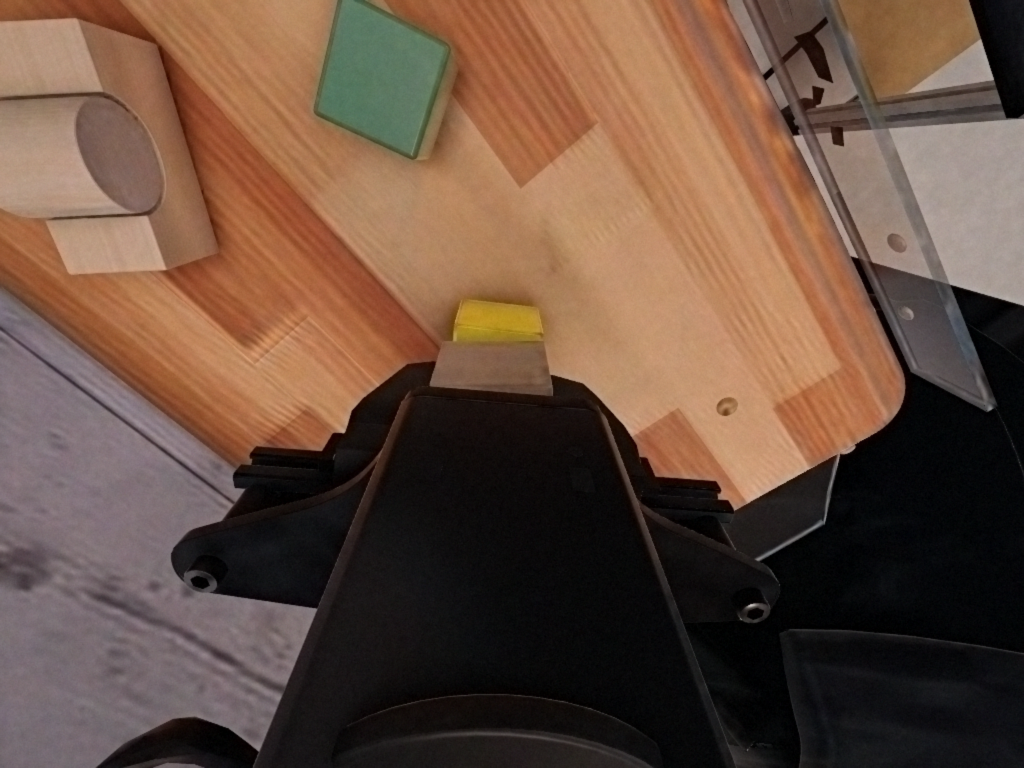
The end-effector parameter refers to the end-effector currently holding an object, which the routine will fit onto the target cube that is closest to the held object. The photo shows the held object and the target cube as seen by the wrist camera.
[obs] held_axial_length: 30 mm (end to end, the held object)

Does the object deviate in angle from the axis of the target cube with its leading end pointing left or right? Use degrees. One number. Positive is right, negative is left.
0
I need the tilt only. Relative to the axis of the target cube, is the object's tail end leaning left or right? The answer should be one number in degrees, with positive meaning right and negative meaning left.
0
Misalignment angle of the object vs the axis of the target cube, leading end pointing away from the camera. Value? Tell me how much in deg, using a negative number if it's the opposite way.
-1
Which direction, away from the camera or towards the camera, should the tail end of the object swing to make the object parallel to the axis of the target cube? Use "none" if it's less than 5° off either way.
none
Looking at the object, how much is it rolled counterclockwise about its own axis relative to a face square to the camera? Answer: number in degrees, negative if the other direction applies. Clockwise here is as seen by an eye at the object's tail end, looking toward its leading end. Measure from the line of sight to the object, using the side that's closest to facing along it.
+3
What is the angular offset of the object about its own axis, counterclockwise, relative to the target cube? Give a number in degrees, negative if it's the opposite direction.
+7
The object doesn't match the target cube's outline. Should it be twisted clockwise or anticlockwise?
clockwise
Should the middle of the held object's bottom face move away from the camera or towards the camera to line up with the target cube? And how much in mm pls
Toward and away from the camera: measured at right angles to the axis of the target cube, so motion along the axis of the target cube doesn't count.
Away, 0.4 mm
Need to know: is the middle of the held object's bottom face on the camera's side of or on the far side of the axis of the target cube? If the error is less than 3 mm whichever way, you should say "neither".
neither
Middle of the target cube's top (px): (494,369)
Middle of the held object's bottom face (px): (494,383)
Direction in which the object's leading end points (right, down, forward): [-0.01, -0.46, 0.89]
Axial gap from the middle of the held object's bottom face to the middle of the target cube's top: 11.7 mm
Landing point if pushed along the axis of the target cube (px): (494,368)
